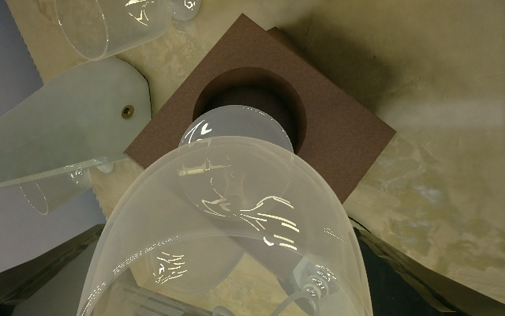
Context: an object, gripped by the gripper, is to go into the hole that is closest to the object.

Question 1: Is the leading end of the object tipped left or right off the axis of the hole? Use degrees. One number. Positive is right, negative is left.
1
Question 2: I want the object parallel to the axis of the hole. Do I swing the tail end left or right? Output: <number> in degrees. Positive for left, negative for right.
-1
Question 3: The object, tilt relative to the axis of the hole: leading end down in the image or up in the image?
Up
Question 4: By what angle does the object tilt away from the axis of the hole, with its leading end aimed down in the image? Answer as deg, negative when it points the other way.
-20
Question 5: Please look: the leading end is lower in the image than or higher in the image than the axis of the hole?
Lower
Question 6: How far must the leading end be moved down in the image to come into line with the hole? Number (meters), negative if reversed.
-0.030
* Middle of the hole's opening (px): [249, 121]
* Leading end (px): [235, 163]
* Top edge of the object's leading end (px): [235, 104]
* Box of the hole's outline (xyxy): [192, 67, 306, 178]
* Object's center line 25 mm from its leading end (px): [235, 173]
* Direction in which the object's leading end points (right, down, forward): [-0.02, -0.21, 0.98]
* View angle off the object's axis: 13°
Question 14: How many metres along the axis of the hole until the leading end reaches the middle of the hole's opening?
Unclear from nearly end-on: about 0.011 to 0.043 m. A side view would settle it.
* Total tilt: 20°
